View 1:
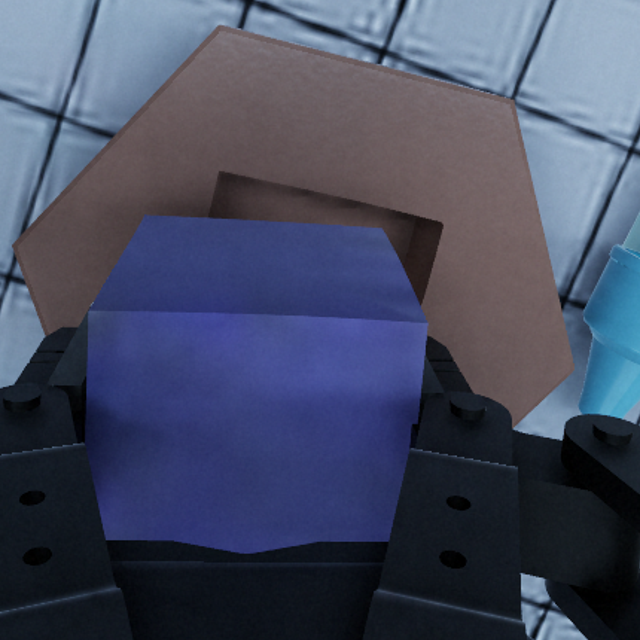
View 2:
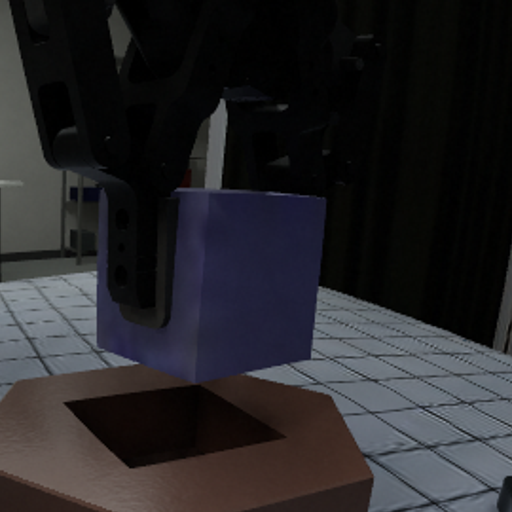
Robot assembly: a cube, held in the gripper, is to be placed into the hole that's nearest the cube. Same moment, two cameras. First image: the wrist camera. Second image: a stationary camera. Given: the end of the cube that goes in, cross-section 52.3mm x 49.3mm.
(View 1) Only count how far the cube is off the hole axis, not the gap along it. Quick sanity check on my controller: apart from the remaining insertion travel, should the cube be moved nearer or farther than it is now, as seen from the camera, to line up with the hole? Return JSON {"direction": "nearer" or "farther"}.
{"direction": "farther"}

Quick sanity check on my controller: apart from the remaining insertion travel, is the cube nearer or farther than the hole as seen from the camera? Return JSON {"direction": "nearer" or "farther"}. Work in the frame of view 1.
{"direction": "nearer"}

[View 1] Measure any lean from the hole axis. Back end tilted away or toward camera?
away

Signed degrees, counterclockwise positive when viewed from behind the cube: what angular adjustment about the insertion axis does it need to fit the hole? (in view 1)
-10

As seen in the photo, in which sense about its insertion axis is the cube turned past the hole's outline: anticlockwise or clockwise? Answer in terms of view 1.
anticlockwise

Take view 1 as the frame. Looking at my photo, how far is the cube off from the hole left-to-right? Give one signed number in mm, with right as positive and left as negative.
-11.0 mm
